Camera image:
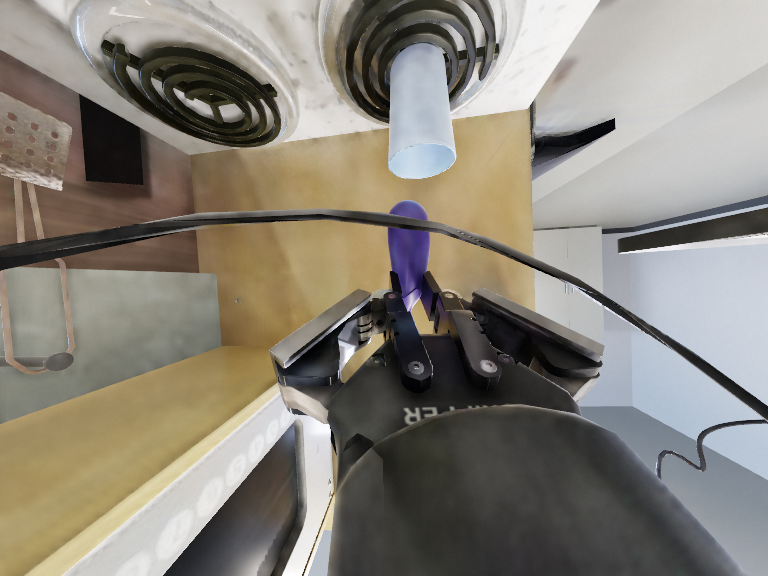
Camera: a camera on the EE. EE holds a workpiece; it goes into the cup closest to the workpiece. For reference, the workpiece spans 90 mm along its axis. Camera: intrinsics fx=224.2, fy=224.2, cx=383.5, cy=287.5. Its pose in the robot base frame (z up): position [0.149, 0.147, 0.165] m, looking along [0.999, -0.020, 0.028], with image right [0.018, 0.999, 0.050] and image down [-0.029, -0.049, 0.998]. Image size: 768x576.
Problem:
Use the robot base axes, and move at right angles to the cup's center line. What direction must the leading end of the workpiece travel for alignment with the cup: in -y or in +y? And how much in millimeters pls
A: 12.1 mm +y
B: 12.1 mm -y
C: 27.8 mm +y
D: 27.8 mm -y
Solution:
A

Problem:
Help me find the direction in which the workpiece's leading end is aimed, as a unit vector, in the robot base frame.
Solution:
[-0.11, 0.00, -0.99]

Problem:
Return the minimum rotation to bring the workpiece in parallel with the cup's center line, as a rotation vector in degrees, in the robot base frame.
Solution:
[0, -6, 0]

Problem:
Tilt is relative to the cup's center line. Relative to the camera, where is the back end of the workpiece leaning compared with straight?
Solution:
Away from the camera

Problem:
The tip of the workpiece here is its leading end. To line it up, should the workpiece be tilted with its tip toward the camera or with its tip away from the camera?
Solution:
Tilt it 6° with its tip away from the camera.

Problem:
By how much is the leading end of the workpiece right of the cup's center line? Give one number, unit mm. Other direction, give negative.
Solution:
-12.0

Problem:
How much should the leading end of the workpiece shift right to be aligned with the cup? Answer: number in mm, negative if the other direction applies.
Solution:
12.0

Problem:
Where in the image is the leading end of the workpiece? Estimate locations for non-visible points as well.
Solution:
(406, 200)

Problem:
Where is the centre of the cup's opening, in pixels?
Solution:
(421, 163)

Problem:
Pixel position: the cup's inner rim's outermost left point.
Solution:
(389, 167)

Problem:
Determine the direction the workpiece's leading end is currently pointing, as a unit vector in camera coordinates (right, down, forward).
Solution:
[-0.06, -0.99, -0.13]

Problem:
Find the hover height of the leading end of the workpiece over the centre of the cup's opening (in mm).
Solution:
25.8 mm

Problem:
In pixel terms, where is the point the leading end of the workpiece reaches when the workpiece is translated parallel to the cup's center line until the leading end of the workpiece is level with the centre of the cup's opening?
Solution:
(404, 164)

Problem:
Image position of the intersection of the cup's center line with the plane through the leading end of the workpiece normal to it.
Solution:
(423, 199)

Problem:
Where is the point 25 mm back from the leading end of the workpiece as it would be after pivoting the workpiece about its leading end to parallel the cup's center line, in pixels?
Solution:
(408, 234)
